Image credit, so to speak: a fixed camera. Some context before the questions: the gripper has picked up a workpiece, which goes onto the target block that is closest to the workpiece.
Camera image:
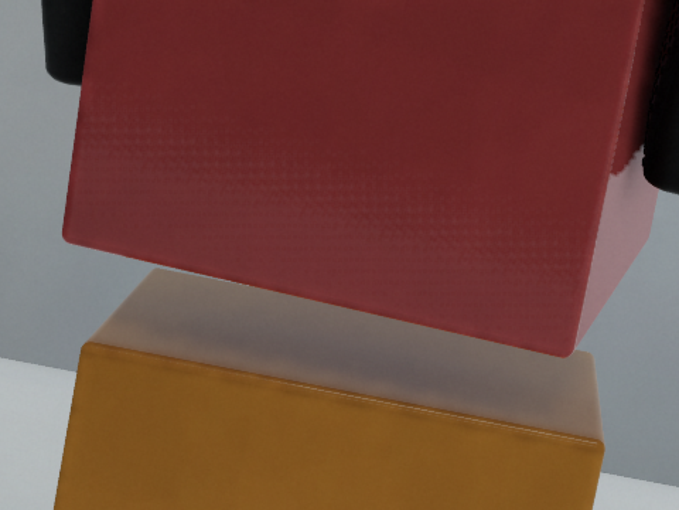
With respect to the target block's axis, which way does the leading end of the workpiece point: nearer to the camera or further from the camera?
further
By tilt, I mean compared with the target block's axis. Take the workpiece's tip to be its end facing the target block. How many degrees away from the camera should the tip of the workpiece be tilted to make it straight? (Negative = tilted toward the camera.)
-7°
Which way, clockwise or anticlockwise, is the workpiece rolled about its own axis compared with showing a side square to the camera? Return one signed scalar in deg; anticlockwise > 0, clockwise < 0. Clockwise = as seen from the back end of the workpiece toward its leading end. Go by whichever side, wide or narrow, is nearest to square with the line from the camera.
-11
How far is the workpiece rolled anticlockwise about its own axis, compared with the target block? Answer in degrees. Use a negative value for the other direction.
-9
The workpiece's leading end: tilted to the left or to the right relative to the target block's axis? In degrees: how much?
right, 1°
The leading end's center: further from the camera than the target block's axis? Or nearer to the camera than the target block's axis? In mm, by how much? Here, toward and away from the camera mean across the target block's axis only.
0 mm
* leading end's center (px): (372, 244)
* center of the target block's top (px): (358, 346)
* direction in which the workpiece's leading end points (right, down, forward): [-0.15, 0.93, 0.33]
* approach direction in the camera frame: [-0.17, 0.96, 0.21]
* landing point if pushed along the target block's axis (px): (353, 344)
